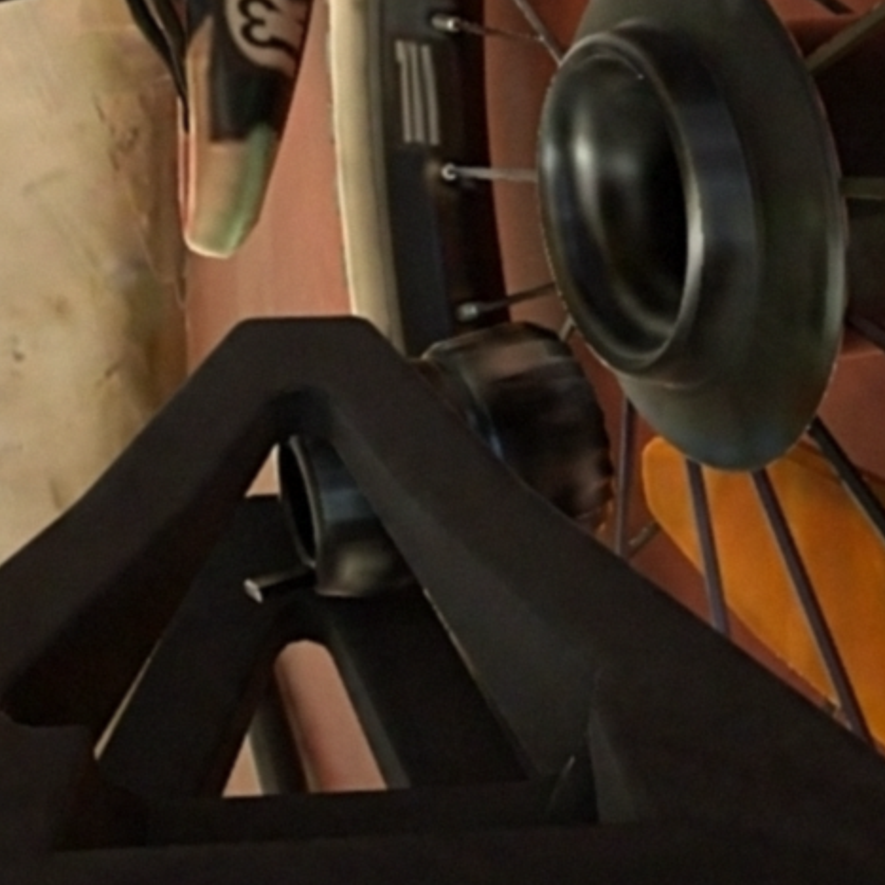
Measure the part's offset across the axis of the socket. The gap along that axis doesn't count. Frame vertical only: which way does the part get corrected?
Toward the top
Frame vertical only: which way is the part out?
Toward the bottom
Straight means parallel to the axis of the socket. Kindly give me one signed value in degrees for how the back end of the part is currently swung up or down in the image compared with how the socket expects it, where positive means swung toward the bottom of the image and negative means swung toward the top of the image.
+6°
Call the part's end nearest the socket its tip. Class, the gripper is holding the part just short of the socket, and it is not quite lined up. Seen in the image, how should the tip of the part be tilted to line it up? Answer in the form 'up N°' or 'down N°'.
down 6°
